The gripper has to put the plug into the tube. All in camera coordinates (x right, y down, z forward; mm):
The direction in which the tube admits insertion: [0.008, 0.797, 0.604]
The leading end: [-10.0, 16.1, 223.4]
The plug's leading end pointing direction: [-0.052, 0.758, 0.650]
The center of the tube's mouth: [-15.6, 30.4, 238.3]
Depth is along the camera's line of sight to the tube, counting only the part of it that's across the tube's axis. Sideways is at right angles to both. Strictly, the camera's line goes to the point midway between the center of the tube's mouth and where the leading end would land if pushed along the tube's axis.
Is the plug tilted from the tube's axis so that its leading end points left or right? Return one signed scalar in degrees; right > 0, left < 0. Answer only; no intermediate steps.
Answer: -3
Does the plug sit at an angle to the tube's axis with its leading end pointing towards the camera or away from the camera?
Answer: Away
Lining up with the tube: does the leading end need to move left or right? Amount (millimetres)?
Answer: 5.4 mm left
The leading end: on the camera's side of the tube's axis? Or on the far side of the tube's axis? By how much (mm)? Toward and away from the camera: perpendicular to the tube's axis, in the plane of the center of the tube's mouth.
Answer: 3.6 mm to the camera's side
